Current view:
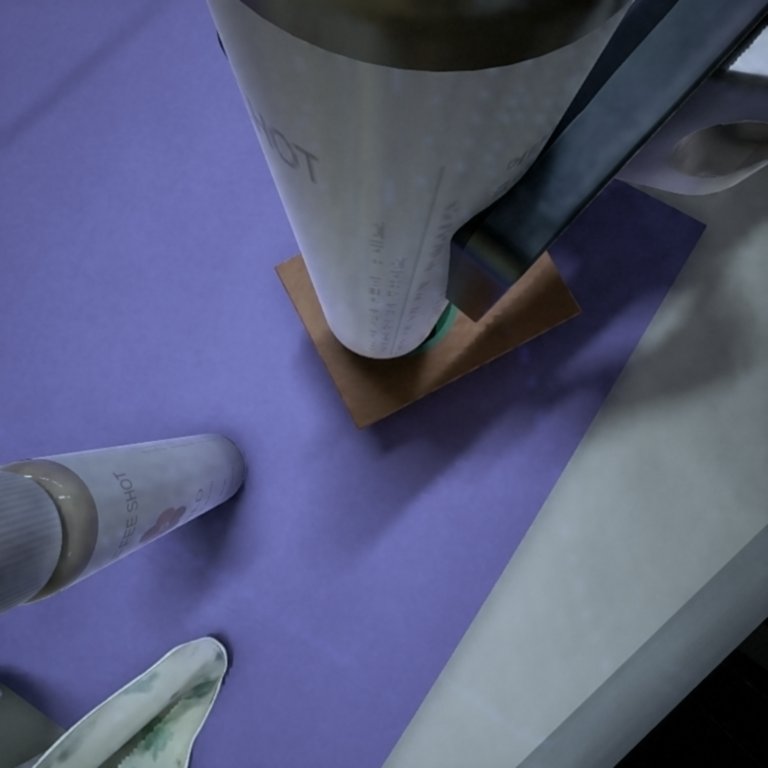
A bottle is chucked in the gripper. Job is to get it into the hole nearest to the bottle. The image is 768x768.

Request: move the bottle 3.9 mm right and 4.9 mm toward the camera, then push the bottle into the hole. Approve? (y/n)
No. That move goes the wrong way. Swing the bottle's top 4.6° left and 3.9° toward the camera, pivoting on its leading end. Shift the bottle 3.9 mm right and 4.9 mm away from the camera. Then push it straight in.
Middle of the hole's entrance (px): (397, 296)
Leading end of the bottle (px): (380, 308)
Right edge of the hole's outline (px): (452, 293)
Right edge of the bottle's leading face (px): (433, 306)
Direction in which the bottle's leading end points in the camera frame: [-0.04, 0.14, 0.99]
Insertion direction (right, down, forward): [0.03, 0.07, 1.00]
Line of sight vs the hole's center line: 18.3°
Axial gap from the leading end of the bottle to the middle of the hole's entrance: 7.7 mm
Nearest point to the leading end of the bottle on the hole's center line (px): (397, 285)
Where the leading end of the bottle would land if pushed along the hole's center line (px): (382, 317)
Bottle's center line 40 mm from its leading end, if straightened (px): (363, 193)
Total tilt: 6.1°
